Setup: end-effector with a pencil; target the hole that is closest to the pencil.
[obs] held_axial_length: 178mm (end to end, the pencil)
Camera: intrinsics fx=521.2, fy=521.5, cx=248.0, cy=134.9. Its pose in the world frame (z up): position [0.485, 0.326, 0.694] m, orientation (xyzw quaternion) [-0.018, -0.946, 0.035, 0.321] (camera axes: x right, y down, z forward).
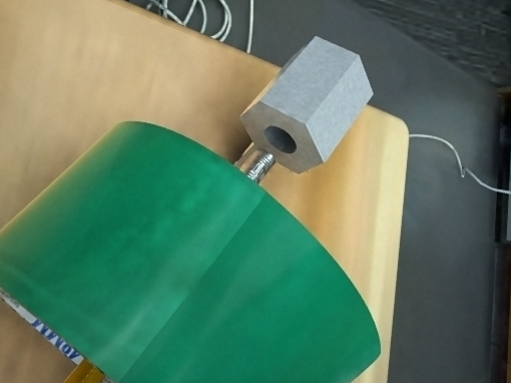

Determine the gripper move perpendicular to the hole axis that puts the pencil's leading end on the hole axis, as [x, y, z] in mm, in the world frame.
[0.3, -0.4, 1.7]

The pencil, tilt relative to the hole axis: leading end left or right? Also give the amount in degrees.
0 degrees

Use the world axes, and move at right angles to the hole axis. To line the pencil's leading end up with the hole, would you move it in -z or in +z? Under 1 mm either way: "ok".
+z

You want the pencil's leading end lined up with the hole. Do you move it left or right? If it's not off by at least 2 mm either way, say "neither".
neither

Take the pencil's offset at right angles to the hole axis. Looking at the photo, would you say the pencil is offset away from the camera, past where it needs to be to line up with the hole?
Yes

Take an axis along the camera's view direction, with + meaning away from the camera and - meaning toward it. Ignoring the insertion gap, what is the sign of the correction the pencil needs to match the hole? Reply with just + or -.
-

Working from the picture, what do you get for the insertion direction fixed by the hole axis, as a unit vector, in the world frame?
[-0.75, -0.66, 0.00]
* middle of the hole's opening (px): (280, 139)
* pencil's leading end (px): (265, 157)
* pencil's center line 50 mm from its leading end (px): (166, 279)
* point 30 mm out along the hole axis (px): (227, 206)
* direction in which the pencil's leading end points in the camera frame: [0.56, -0.65, 0.51]
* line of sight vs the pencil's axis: 60 degrees
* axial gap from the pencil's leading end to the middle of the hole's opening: 7.7 mm
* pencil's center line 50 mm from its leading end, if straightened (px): (167, 280)
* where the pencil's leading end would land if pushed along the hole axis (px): (277, 141)
